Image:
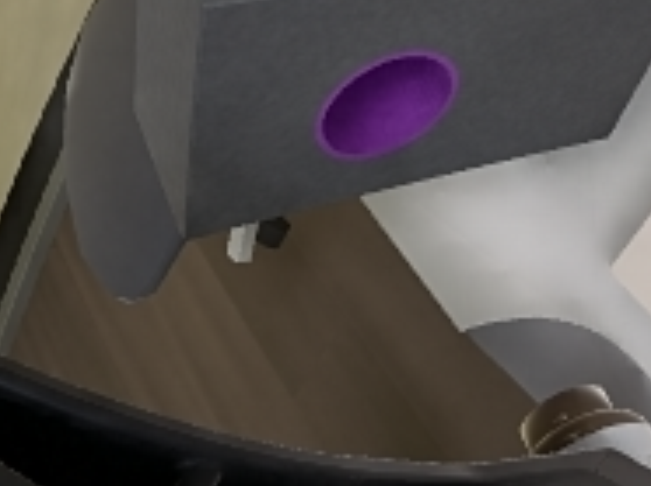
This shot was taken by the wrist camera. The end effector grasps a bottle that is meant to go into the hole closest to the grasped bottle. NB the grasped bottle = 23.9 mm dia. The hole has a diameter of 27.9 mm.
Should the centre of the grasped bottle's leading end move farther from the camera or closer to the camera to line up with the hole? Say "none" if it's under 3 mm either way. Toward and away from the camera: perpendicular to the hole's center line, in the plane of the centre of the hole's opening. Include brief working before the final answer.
Leading end at [563, 414], hole at [387, 107]
Gap along the axis ≈ 71.5 mm
Pushed straight in, it lands at [388, 106]
Its miss has a component of 0.0 px closer to the camera
Scale that way ≈ 2.82 px/mm
Offset = 0.0 / 2.82 = 0.0 mm
Answer: none
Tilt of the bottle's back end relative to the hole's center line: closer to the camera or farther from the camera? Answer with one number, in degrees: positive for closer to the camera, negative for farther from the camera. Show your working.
If it were straight, the bottle would be seen about 76° from end-on
It's seen about 64° from end-on
Its back end leans 76 - 64 = 12° closer to the camera, so its leading end points farther from the camera
Answer: +12
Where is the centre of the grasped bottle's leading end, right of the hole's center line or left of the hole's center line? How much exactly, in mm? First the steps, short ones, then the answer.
Leading end at [563, 414], hole at [387, 107]
Gap along the axis ≈ 71.5 mm
Pushed straight in, it lands at [388, 106]
Its miss has a component of 0.6 px right
Scale that way ≈ 5.06 px/mm
Offset = 0.6 / 5.06 = 0.1 mm
Answer: 0.1 mm right
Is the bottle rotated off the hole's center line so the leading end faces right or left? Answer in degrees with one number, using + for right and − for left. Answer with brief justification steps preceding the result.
Leading end at [563, 414]
10 mm back along its center line: [588, 462]
If it were straight, that would be at [591, 464]
The difference has a component of 1.4 px left
At about 6.0 px/mm, that's 1.4 / 6.0 = 0.2 mm
Its back end leans asin(0.2 / 10) = 1° that way, so its leading end points right
Answer: +1
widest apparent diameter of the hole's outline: 141 px
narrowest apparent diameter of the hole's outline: 79 px
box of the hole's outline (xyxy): [322, 56, 451, 154]
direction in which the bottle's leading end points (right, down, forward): [-0.43, -0.74, 0.51]
